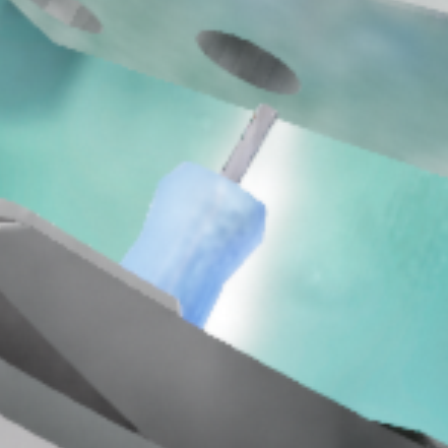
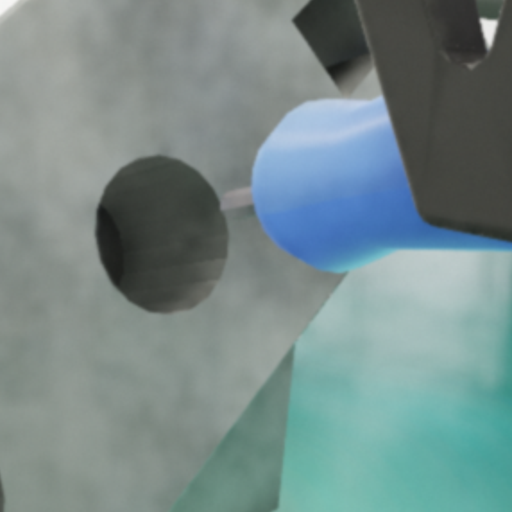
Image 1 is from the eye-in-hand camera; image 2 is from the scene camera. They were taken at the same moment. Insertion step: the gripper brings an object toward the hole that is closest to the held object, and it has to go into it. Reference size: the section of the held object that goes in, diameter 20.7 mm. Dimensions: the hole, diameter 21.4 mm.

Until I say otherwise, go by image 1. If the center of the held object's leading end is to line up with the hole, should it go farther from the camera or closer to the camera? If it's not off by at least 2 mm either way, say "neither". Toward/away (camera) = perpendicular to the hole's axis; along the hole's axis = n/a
neither
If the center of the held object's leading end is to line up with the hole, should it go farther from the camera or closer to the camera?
Farther
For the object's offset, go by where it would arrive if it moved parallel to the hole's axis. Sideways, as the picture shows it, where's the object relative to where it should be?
Too far right
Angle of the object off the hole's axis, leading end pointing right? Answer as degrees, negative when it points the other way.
+2
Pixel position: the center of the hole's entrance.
[247, 63]
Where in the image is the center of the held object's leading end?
[269, 109]
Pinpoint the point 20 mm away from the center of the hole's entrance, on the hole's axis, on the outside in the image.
[197, 159]
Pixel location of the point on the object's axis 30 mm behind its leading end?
[184, 257]
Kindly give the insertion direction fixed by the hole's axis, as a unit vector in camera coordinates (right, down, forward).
[0.47, -0.84, 0.27]
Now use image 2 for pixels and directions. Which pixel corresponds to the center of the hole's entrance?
[164, 234]
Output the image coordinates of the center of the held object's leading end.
[231, 205]
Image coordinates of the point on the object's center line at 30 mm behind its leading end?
[384, 175]
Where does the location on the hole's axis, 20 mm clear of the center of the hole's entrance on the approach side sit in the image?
[257, 215]
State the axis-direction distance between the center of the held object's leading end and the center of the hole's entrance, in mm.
6.4 mm
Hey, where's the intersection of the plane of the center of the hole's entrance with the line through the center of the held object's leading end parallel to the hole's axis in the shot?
[203, 212]
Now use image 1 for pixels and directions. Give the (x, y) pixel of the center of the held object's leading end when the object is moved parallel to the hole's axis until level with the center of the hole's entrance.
[284, 79]
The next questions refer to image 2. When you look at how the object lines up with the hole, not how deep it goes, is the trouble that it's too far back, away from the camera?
Yes
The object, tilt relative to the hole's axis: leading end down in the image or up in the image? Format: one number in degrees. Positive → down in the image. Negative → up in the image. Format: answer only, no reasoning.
-1
